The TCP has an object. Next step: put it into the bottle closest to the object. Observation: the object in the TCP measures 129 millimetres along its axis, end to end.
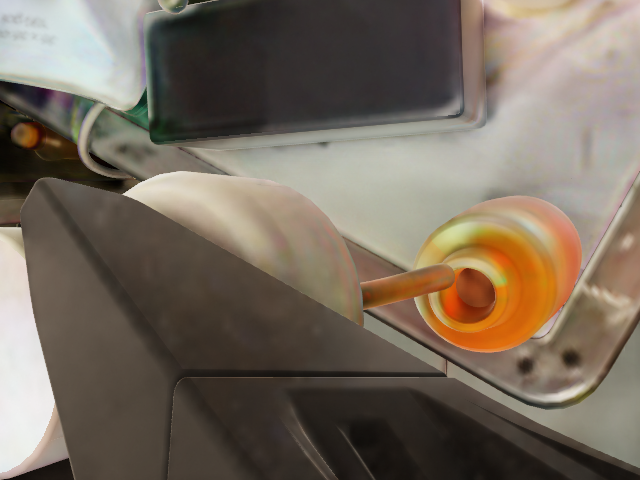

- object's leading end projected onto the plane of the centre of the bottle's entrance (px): (447, 273)
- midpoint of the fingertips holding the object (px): (24, 307)
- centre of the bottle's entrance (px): (466, 295)
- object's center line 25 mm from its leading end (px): (406, 282)

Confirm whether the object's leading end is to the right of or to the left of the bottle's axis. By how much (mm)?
5.1 mm left

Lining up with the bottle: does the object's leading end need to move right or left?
right

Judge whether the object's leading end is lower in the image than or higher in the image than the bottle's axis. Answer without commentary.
higher

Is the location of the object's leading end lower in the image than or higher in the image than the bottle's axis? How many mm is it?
5.3 mm higher
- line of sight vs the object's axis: 19°

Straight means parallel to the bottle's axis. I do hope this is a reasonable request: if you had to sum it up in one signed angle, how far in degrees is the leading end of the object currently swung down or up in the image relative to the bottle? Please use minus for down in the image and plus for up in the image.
-5°

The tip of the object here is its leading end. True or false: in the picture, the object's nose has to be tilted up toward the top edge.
True
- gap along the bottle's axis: 4.3 mm

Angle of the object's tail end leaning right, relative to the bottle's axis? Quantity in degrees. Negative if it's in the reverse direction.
-5
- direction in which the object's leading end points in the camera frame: [0.49, 0.00, 0.87]
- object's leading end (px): (443, 276)
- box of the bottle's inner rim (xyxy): [438, 267, 495, 322]
